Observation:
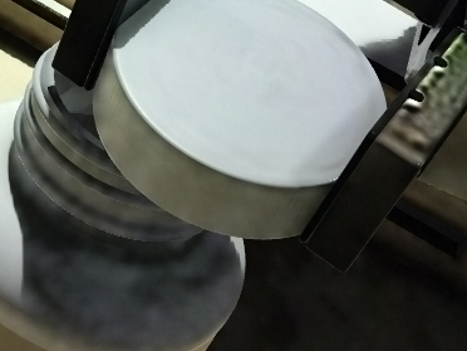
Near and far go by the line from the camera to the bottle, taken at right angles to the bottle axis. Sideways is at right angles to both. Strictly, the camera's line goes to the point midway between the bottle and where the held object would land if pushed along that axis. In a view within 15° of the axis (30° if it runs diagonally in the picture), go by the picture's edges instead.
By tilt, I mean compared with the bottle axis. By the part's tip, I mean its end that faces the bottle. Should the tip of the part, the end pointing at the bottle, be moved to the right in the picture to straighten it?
No

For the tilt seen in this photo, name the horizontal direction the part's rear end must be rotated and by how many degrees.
Right, 3°

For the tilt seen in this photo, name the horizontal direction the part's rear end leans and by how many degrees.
Left, 3°

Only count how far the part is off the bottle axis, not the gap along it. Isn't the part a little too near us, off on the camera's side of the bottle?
Yes

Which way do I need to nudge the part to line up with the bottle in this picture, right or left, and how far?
Left, 12 mm

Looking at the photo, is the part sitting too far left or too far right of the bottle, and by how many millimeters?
Too far right, 12 mm

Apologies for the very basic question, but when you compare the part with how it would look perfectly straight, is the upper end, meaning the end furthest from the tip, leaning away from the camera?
No

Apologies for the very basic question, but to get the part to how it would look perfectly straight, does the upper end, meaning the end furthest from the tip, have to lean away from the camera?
Yes
